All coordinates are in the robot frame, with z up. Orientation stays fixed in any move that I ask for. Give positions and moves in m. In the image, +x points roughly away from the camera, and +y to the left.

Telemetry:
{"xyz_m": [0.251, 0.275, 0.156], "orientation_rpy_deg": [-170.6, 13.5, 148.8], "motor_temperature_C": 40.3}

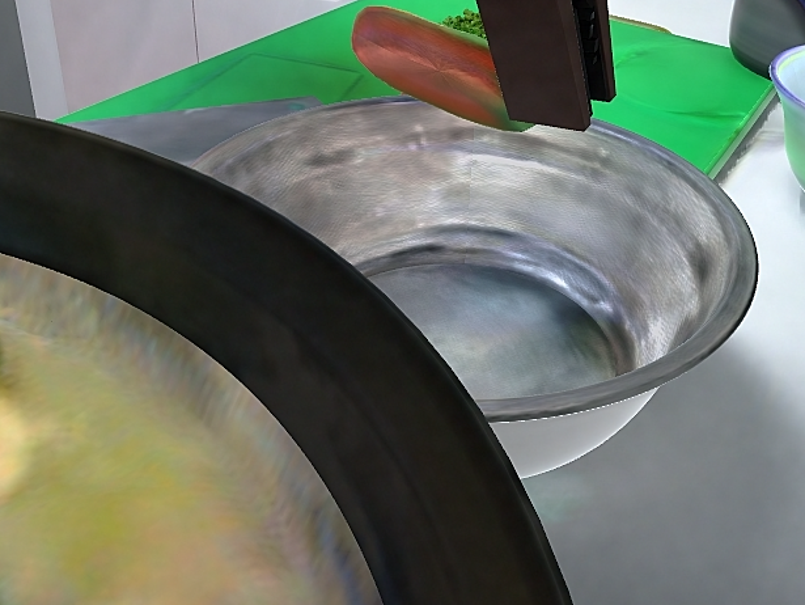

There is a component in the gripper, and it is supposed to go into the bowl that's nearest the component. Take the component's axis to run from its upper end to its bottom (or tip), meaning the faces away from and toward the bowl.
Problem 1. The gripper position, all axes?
[0.251, 0.275, 0.156]
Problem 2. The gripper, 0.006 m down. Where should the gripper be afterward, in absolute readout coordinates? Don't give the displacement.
[0.251, 0.275, 0.150]
